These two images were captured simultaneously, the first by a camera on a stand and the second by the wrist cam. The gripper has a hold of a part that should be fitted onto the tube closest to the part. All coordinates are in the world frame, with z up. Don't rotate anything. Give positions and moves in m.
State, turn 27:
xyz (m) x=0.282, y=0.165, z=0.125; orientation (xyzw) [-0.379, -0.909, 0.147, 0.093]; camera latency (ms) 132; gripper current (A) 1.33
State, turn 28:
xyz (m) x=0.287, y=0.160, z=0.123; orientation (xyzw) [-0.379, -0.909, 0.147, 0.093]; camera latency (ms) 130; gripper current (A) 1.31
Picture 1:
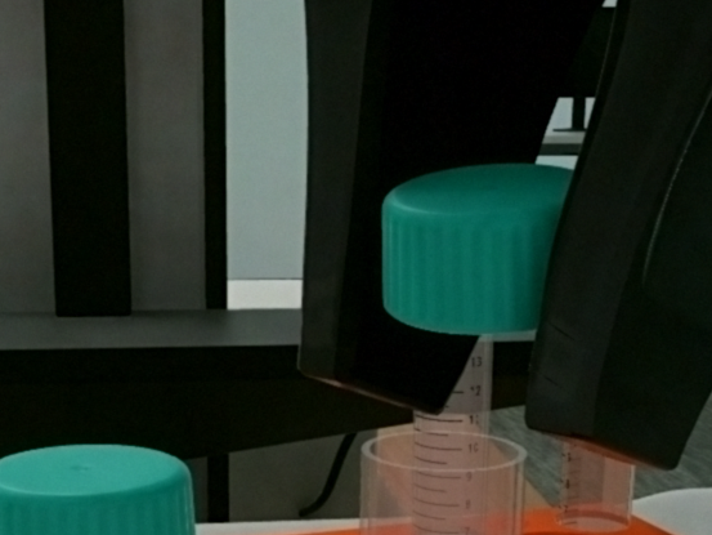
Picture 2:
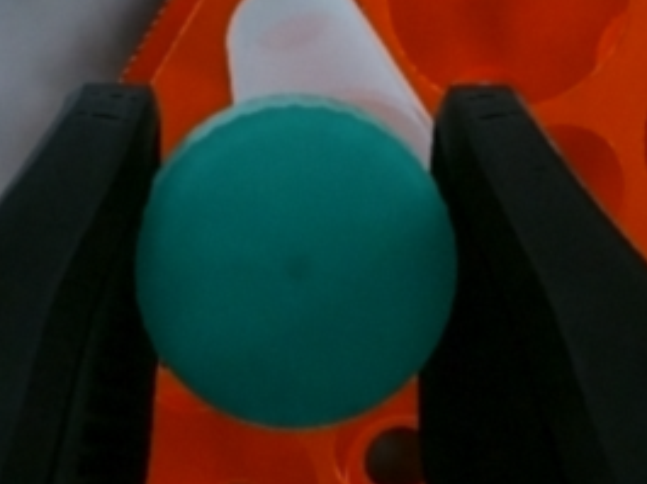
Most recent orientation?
[-0.379, -0.909, 0.147, 0.093]
